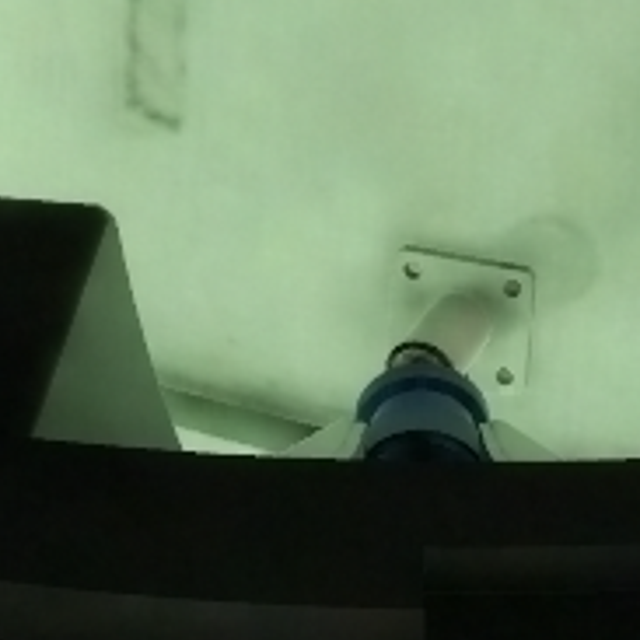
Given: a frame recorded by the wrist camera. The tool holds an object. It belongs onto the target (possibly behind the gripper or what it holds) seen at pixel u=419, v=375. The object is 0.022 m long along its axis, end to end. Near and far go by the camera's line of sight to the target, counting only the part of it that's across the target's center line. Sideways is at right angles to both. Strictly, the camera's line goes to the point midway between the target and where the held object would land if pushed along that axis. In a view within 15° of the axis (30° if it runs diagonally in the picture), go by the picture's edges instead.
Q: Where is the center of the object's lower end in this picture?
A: (422, 417)

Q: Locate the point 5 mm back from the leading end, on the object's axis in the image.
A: (422, 439)

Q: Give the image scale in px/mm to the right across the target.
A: 8.8

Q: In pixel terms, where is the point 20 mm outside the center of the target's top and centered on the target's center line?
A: (356, 456)

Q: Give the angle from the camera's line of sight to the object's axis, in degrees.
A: 29°

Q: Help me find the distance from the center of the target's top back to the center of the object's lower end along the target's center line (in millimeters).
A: 9.7 mm

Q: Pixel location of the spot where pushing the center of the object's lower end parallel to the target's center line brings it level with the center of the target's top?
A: (450, 379)

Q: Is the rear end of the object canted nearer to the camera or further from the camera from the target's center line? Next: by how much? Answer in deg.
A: nearer, 10°

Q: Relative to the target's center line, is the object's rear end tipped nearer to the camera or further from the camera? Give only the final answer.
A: nearer
